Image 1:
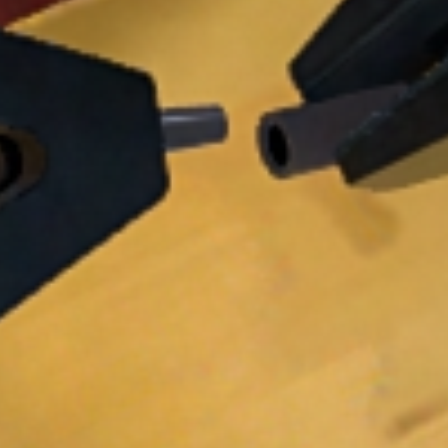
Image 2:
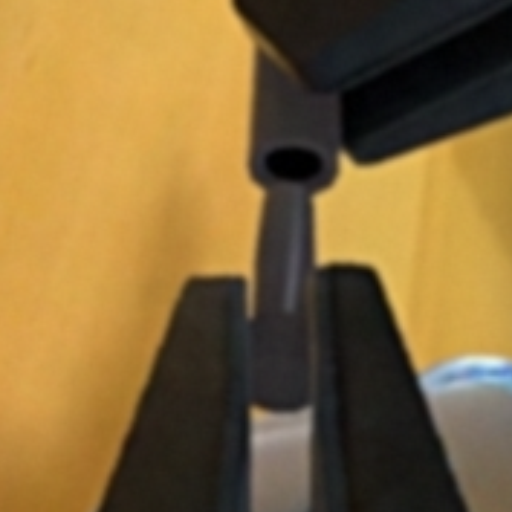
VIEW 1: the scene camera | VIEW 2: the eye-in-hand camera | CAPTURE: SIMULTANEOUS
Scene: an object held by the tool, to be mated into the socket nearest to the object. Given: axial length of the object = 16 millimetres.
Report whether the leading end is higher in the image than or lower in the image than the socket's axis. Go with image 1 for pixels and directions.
higher
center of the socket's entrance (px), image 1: [275, 146]
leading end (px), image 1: [219, 123]
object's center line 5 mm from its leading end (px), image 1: [180, 128]
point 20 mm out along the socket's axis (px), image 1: [123, 184]
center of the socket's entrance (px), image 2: [293, 168]
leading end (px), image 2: [288, 202]
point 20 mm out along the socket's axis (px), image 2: [283, 394]
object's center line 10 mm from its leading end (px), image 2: [282, 310]
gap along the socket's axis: 6.5 mm
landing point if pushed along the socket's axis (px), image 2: [291, 137]
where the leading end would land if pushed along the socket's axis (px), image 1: [267, 112]
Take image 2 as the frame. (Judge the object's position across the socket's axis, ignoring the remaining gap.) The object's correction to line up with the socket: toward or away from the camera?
Away
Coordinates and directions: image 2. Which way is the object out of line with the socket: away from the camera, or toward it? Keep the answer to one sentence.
It is out of line toward the camera.
